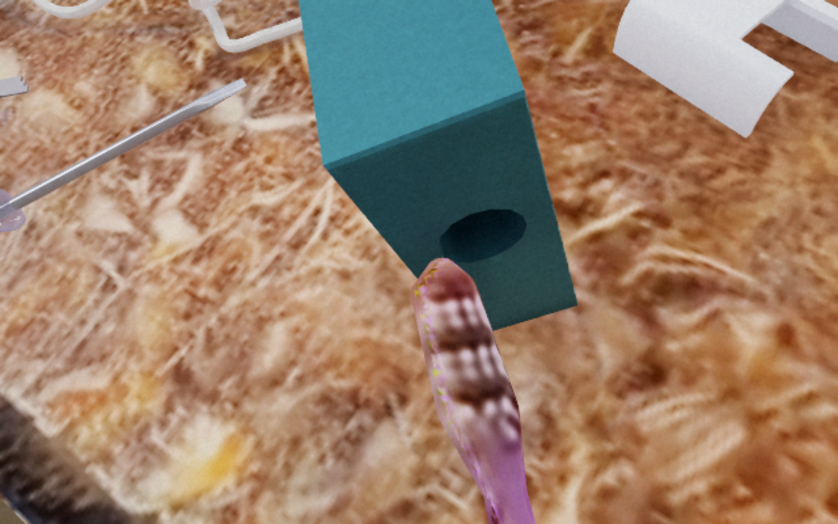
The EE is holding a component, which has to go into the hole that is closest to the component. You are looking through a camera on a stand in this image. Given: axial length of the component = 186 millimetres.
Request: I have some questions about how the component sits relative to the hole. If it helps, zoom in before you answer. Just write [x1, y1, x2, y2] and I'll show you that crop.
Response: [160, 34, 650, 524]
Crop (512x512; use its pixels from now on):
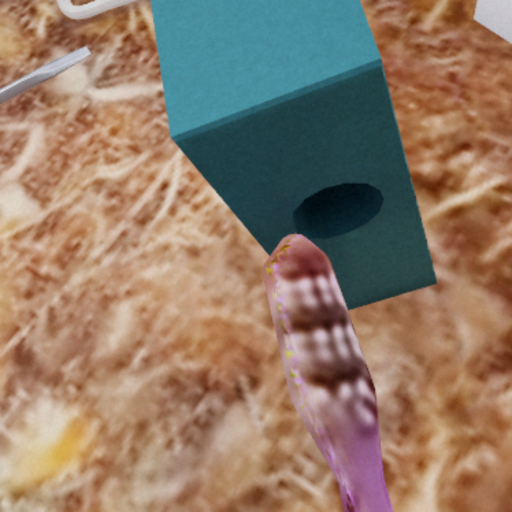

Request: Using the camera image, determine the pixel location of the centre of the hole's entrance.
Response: (335, 212)

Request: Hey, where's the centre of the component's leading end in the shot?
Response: (291, 244)

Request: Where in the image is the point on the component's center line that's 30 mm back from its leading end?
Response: (334, 418)

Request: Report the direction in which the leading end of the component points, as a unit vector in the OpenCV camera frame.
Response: [-0.20, -0.86, 0.46]

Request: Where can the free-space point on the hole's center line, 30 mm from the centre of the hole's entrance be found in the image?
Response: (378, 366)

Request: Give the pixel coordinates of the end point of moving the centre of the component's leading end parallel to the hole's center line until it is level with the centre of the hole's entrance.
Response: (281, 203)

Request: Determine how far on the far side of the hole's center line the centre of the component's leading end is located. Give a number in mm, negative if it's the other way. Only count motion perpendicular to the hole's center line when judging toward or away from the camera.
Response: -8.2

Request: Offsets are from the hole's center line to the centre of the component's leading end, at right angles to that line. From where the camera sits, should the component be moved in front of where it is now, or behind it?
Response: behind
